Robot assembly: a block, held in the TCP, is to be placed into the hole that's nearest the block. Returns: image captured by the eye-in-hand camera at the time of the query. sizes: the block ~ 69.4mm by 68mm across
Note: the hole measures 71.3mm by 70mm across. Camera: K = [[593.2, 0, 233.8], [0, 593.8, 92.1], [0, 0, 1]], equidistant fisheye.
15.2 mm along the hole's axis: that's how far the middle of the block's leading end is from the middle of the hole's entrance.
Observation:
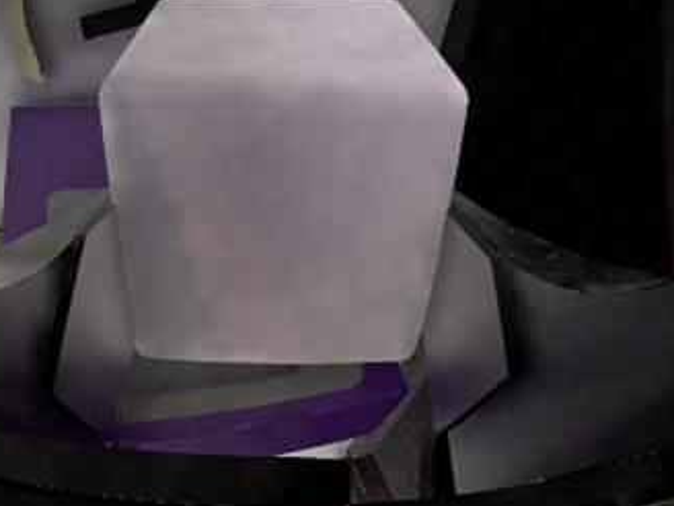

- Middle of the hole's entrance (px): (191, 284)
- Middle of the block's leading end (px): (275, 280)
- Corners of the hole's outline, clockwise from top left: (70, 206), (272, 193), (335, 365), (84, 400)
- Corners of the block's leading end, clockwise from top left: (174, 212), (375, 214), (411, 364), (138, 360)
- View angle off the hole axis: 34°
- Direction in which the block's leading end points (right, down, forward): [0.01, 0.92, 0.39]
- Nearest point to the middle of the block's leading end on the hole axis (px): (195, 255)
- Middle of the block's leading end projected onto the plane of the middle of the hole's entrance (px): (266, 307)
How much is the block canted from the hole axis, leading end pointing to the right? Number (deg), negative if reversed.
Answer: 10
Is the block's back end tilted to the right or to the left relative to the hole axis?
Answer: Left
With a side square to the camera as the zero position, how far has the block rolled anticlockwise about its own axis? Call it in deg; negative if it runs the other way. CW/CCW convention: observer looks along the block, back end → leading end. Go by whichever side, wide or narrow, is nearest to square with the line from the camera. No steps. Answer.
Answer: 2
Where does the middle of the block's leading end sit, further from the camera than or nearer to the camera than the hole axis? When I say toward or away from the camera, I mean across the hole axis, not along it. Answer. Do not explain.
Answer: Nearer
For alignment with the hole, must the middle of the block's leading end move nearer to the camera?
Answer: No
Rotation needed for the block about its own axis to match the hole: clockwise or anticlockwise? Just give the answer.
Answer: Anticlockwise
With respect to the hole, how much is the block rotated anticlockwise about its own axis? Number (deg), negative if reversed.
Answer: -17
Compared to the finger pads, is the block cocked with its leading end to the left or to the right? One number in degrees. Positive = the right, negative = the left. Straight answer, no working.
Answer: 0
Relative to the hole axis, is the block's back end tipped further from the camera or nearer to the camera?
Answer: Further
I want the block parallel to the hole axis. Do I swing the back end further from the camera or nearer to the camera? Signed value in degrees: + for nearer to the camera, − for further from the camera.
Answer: 13
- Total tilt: 16°
